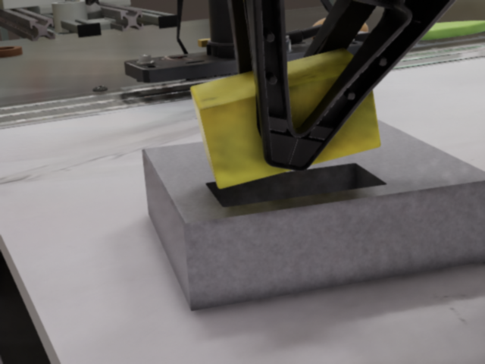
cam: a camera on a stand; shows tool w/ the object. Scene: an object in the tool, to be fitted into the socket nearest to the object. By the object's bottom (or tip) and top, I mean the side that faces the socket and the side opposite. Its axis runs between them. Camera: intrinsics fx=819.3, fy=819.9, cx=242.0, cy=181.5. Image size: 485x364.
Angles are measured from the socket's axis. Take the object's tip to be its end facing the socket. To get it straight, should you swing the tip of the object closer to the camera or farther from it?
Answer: closer
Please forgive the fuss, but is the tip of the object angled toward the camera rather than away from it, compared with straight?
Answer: No
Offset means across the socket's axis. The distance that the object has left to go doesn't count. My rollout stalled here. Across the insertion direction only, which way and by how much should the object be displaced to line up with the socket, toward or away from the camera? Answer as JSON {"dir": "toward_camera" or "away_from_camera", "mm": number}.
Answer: {"dir": "toward_camera", "mm": 2}
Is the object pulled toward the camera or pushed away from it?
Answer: pushed
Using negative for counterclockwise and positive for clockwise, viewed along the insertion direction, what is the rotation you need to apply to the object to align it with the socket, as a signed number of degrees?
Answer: -5°
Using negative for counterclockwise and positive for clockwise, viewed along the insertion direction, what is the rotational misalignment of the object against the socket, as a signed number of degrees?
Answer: +5°
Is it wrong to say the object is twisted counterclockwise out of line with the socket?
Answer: Yes
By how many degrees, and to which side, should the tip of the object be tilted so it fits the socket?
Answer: 8° to the left
